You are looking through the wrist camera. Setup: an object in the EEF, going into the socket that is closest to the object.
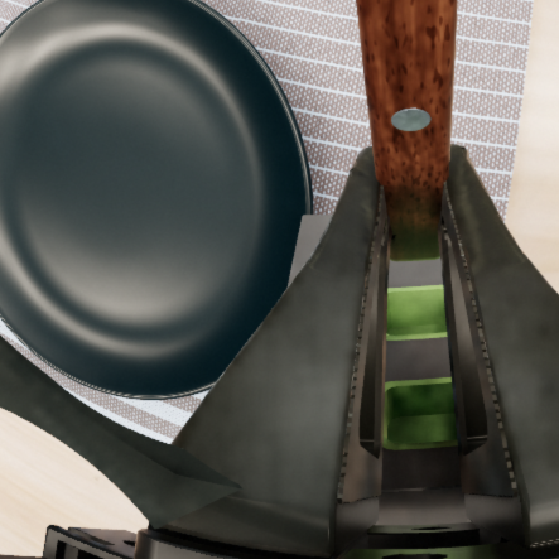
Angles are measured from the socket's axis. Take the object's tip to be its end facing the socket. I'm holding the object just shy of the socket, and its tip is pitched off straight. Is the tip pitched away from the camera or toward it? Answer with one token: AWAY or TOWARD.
AWAY

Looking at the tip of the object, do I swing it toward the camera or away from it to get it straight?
Toward

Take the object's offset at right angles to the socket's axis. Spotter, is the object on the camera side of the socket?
No

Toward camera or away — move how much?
1.8 mm toward the camera.

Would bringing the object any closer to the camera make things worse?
No
